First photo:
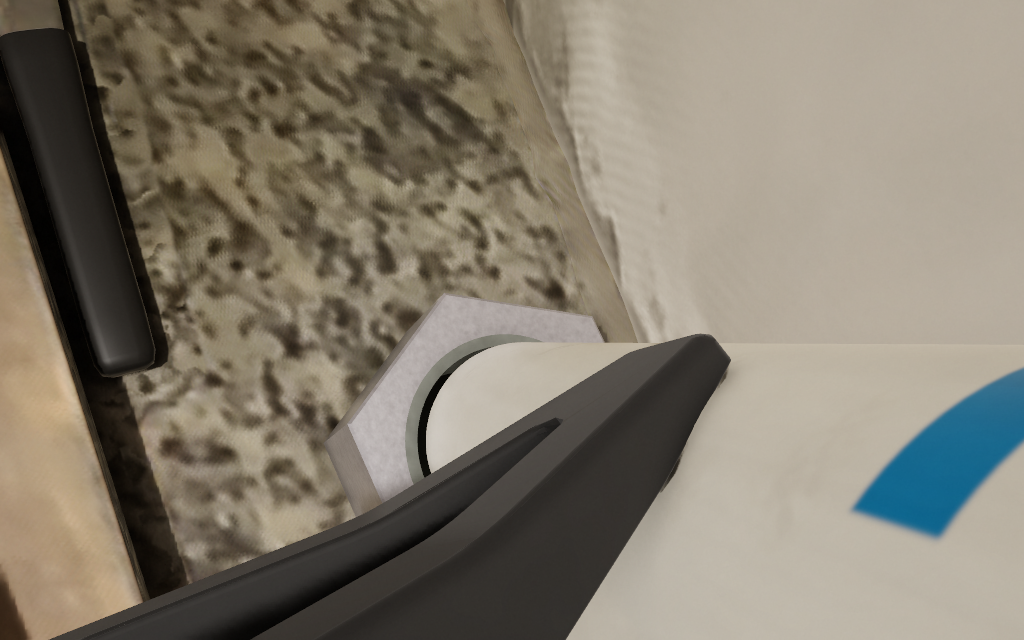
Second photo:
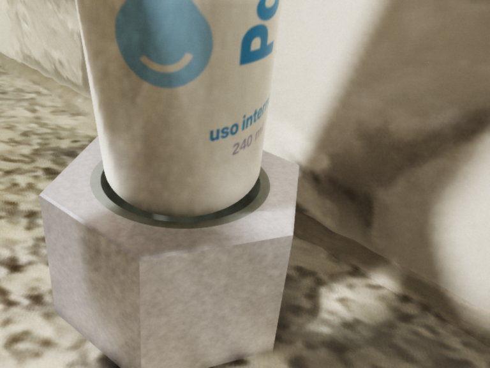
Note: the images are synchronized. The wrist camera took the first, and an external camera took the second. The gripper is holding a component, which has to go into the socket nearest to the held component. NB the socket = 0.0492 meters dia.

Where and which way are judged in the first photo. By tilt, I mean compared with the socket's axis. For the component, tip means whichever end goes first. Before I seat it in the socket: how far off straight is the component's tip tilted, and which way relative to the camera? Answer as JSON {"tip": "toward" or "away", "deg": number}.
{"tip": "away", "deg": 10.8}

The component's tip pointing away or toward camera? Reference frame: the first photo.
away

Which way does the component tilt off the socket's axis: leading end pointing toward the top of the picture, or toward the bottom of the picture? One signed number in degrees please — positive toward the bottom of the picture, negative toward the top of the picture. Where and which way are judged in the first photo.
-9.8

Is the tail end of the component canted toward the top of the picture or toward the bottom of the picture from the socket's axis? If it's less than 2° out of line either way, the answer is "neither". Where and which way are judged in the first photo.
Down
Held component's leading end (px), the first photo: (522, 438)
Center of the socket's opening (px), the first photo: (513, 441)
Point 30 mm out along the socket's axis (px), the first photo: (558, 426)
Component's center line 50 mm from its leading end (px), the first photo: (580, 469)
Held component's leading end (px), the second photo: (183, 158)
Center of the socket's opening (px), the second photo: (182, 177)
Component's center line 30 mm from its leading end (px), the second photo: (182, 73)
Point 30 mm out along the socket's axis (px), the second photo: (185, 84)
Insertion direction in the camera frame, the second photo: [-0.09, 0.86, 0.50]
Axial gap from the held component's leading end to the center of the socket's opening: 0.65 cm
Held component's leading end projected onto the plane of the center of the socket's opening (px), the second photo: (182, 177)
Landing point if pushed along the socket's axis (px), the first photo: (513, 441)
